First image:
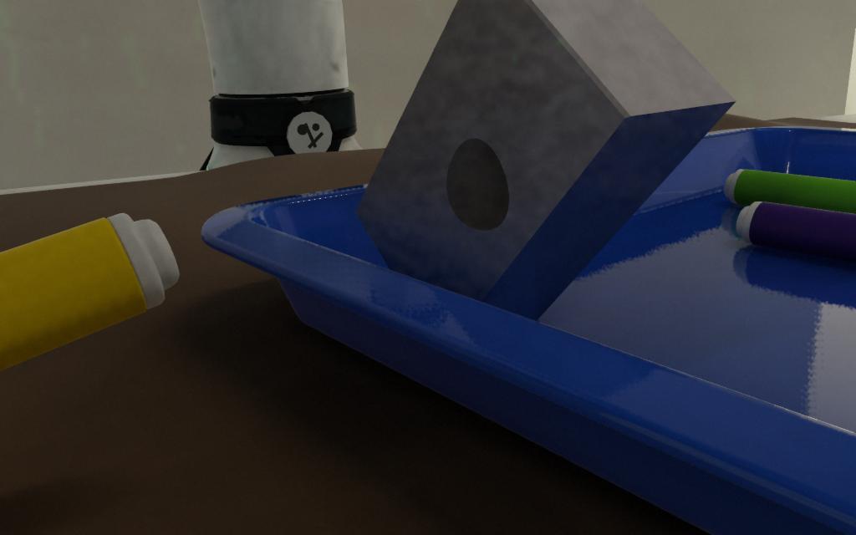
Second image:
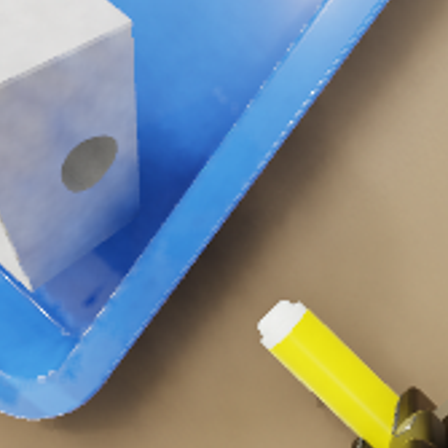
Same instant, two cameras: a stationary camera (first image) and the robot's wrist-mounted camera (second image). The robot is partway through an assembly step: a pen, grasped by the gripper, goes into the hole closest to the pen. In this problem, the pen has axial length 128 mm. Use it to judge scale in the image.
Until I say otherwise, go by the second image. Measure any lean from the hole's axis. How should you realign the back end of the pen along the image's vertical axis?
Tilt it up
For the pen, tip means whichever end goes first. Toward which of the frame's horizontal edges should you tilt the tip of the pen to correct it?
Toward the bottom edge
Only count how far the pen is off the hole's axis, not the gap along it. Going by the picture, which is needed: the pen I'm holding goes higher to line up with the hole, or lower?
lower
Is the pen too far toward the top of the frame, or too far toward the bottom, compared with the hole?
Too far toward the top
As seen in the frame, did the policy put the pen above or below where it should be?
Above
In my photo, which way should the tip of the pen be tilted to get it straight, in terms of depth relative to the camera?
Away from the camera
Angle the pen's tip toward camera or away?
away
